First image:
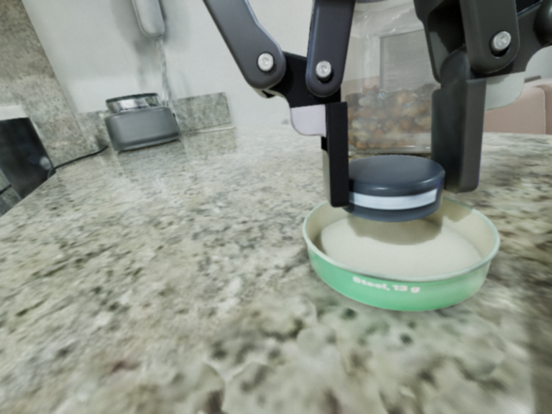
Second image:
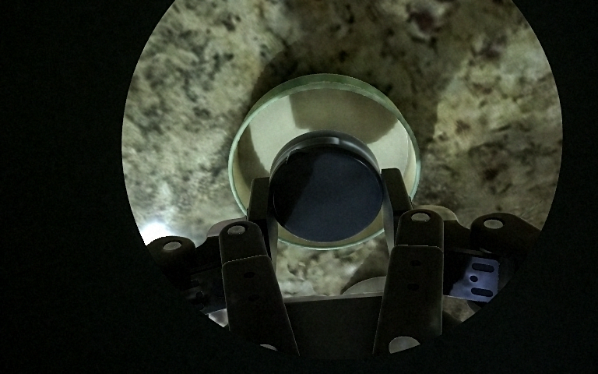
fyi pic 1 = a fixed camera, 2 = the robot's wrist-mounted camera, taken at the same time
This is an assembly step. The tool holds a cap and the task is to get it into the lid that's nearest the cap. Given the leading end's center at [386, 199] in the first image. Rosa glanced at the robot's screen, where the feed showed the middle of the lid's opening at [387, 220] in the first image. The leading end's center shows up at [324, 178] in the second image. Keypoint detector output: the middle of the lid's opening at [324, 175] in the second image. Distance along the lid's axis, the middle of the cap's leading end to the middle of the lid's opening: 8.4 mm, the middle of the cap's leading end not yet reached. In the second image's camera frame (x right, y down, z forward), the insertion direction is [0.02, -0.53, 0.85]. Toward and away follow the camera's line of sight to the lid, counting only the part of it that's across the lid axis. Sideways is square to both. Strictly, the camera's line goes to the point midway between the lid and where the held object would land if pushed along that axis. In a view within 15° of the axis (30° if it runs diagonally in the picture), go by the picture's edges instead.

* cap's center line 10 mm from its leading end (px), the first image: [387, 177]
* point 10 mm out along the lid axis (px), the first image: [388, 199]
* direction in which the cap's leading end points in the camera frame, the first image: [0.15, 0.89, 0.43]
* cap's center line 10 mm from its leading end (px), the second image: [325, 193]
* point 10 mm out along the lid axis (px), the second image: [324, 189]
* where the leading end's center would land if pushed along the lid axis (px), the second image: [324, 166]
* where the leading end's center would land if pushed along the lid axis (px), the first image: [385, 216]
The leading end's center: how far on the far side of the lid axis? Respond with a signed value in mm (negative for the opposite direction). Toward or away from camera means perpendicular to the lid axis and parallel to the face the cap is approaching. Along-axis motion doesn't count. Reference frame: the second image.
-3.8
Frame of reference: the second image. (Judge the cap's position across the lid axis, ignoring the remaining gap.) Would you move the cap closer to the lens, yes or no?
No
